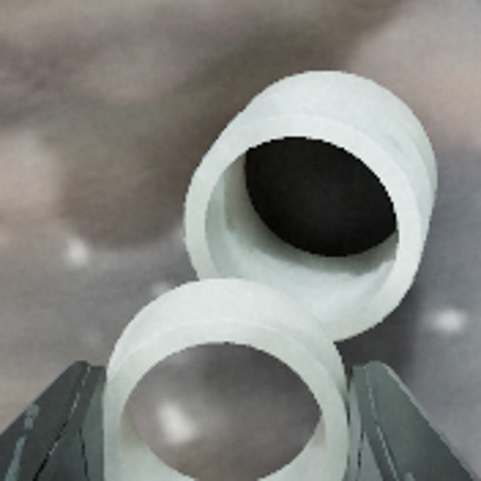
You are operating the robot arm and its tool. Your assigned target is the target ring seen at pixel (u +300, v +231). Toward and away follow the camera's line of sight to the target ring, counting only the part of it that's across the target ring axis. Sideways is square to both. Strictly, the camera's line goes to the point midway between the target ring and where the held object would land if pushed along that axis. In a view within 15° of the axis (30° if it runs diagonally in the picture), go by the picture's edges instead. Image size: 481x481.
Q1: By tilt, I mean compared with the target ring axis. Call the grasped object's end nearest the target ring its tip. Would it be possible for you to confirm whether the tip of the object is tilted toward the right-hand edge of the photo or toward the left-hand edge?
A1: It is tilted toward the left-hand edge.

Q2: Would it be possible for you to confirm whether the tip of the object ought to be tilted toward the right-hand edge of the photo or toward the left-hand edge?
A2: It ought to be tilted toward the right-hand edge.

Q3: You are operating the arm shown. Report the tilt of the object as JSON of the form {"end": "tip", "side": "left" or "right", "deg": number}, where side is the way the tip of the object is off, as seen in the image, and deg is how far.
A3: {"end": "tip", "side": "left", "deg": 8}

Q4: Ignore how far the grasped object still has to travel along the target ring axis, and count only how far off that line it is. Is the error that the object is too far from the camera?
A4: Yes

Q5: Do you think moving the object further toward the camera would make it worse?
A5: No

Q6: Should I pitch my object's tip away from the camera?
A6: No.

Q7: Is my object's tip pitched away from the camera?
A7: Yes.
